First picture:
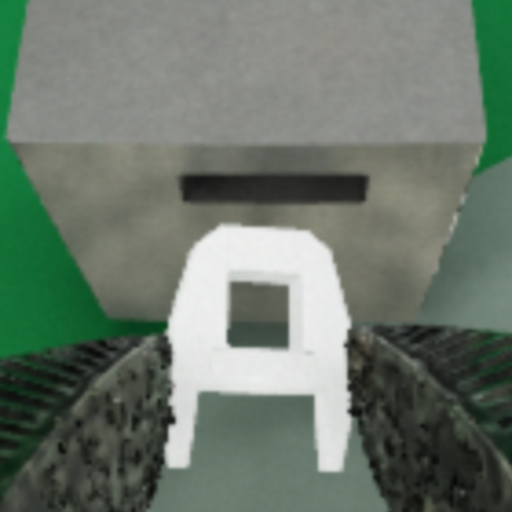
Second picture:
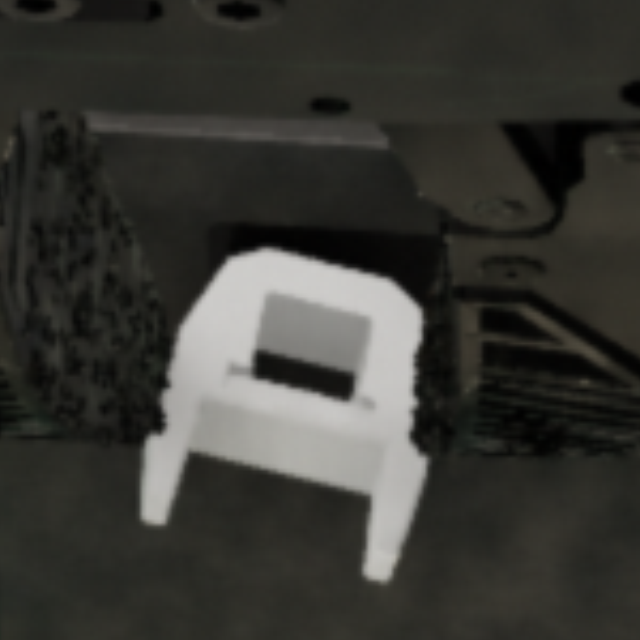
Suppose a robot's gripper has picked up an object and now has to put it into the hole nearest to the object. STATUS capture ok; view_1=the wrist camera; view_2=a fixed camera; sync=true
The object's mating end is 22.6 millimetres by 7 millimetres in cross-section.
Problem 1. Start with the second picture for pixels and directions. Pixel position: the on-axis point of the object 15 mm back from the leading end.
(297, 405)
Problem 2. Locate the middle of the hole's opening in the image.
(354, 277)
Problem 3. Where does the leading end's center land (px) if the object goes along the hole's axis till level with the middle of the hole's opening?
(335, 238)
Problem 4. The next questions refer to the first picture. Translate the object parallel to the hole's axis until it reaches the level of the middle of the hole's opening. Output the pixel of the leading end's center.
(261, 177)
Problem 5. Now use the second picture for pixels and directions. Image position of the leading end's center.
(322, 289)
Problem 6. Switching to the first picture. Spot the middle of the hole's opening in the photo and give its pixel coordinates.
(273, 189)
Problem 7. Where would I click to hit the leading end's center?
(260, 233)
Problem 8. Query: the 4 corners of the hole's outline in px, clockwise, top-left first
(175, 173), (370, 173), (365, 203), (183, 202)
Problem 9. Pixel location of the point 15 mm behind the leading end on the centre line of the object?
(258, 349)
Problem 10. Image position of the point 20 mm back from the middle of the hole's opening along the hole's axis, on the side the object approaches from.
(271, 333)
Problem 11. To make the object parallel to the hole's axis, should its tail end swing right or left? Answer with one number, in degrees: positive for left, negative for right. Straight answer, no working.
0
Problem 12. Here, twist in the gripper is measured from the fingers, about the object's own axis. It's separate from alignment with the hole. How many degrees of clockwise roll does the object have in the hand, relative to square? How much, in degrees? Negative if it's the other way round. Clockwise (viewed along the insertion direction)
14
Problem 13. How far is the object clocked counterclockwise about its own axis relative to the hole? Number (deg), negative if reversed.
-15
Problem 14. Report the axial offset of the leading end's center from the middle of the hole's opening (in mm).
7.8
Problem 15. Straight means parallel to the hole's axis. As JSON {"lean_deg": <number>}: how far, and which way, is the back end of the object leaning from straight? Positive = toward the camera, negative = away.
{"lean_deg": -7}
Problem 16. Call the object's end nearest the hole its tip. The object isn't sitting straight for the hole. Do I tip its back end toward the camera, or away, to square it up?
Toward
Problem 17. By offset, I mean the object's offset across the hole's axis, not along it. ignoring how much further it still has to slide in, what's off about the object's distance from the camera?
it's too close
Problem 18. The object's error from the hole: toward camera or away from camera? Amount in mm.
Toward camera, 3.8 mm.
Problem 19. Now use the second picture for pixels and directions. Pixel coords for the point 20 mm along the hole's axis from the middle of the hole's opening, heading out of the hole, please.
(320, 407)
